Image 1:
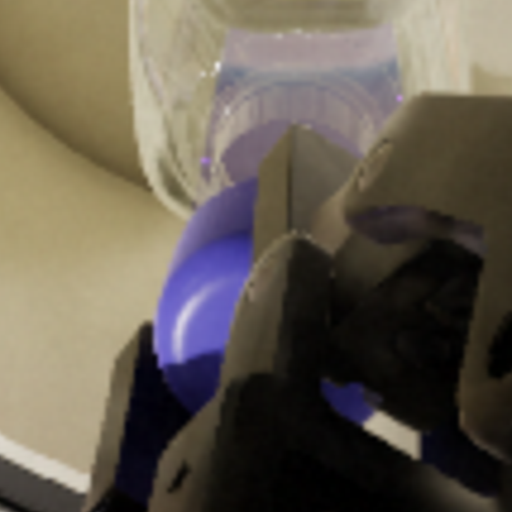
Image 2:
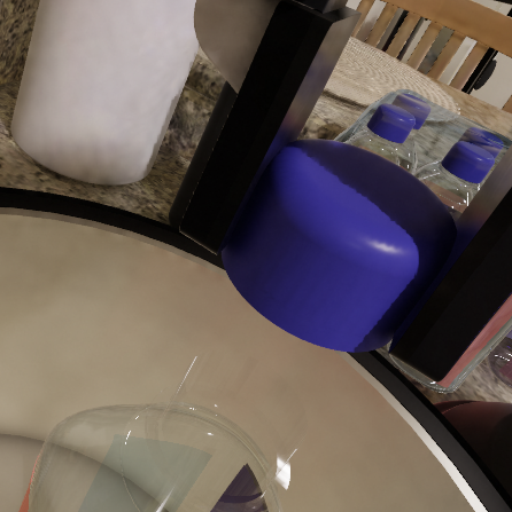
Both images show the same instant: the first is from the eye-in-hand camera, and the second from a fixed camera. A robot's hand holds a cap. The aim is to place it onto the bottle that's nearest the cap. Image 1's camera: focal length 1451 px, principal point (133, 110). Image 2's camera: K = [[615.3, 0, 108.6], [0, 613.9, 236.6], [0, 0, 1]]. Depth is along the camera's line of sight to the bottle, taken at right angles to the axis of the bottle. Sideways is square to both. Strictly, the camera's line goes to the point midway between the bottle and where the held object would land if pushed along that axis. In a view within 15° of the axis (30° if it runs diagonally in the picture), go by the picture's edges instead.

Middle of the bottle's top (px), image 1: (292, 195)
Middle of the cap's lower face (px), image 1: (289, 280)
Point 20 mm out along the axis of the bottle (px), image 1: (288, 258)
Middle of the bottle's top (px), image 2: (246, 398)
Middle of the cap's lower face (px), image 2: (308, 279)
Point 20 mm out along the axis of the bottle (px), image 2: (293, 326)
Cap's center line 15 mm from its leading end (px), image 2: (353, 210)
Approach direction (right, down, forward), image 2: [-0.29, 0.78, 0.55]
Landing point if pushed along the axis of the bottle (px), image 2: (235, 395)
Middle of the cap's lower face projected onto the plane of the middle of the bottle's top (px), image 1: (294, 182)
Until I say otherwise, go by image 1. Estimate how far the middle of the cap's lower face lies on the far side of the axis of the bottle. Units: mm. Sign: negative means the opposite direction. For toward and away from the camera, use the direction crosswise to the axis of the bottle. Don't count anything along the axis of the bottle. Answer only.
-2
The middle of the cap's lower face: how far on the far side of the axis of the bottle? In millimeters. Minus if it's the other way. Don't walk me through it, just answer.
-2
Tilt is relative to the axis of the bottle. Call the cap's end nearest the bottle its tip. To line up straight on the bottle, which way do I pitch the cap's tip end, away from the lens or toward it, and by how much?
Toward the lens, 2.0°
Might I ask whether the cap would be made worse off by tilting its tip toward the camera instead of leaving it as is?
No
